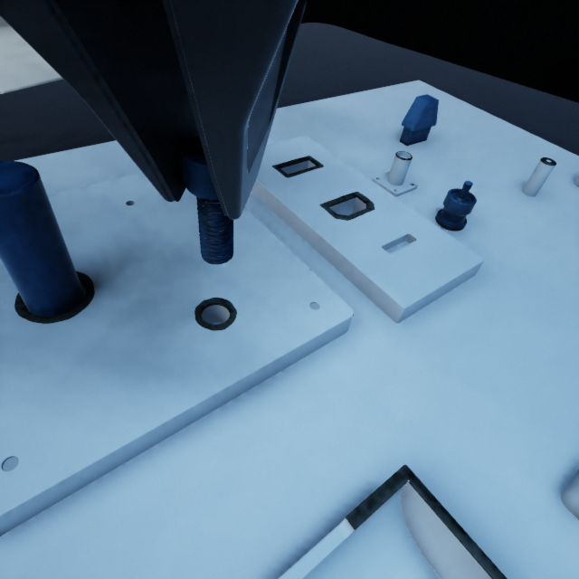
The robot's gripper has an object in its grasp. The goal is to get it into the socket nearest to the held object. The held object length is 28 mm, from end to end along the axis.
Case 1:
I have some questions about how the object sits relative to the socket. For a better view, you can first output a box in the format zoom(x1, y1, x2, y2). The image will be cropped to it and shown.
zoom(70, 200, 320, 450)
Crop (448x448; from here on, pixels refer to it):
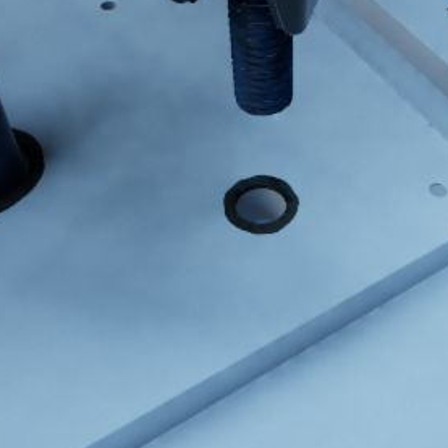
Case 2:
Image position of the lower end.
(264, 96)
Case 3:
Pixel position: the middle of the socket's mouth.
(261, 203)
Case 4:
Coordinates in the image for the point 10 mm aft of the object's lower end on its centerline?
(261, 38)
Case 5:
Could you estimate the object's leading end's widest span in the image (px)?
58
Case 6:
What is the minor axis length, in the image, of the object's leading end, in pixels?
39
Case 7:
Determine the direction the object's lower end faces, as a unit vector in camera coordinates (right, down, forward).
[-0.10, 0.68, 0.73]
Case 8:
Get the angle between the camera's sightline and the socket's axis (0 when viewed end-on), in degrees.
40
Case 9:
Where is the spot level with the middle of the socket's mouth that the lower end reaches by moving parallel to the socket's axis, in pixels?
(267, 232)
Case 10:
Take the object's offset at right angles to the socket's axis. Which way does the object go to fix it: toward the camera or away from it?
Away from the camera, 6.5 mm.
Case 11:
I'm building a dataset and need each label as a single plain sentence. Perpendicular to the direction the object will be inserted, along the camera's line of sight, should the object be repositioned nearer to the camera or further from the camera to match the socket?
It should be repositioned further from the camera.
